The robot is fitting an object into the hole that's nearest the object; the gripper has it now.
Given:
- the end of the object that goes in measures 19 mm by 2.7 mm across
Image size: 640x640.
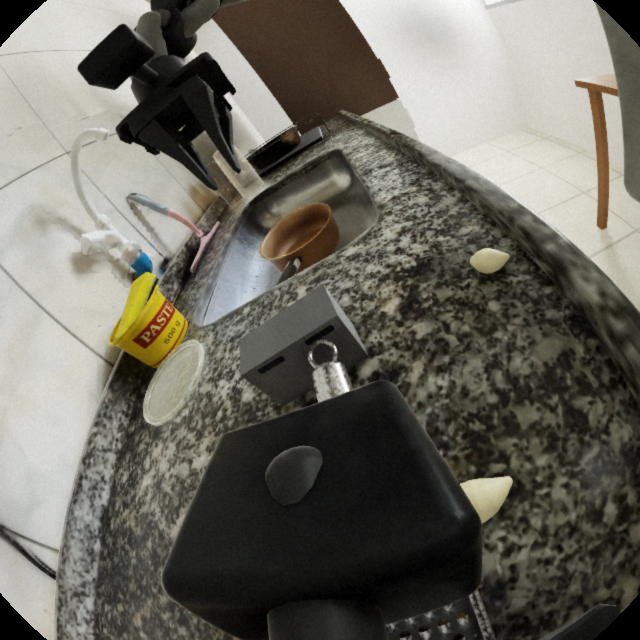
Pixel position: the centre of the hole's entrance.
(319, 335)

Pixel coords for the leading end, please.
(318, 340)

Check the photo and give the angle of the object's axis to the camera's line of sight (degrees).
49

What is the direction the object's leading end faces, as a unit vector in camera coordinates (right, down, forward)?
[-0.23, -0.67, 0.71]

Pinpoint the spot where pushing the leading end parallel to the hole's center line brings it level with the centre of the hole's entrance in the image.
(317, 338)

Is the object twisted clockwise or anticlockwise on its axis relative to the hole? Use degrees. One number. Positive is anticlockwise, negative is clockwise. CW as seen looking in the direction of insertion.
-13

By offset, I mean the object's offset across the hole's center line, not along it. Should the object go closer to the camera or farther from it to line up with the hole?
Closer

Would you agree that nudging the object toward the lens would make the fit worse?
No

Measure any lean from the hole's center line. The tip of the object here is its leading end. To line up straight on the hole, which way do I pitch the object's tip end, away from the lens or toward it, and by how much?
Away from the lens, 6°

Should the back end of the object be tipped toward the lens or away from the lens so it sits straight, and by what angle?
Toward the lens, 6°

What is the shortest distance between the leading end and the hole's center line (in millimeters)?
3.0
